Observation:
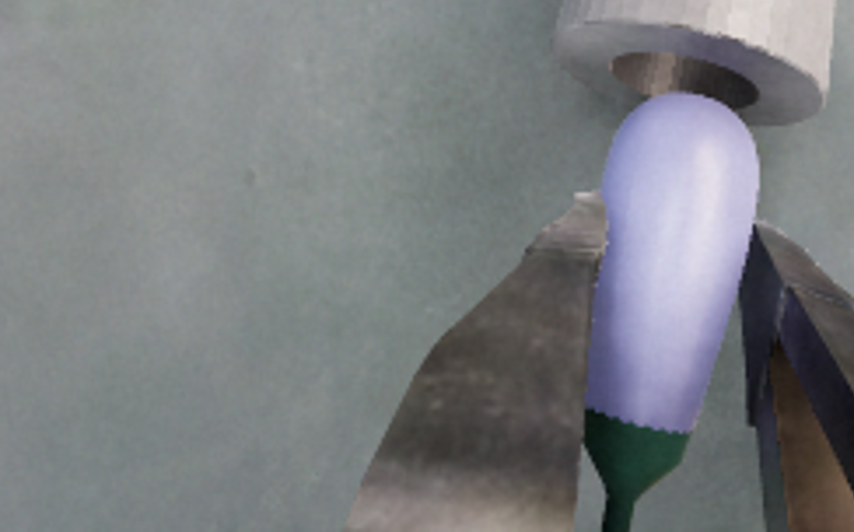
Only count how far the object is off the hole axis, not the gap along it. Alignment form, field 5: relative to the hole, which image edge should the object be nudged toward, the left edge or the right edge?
Left edge
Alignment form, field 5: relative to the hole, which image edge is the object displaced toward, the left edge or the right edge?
Right edge
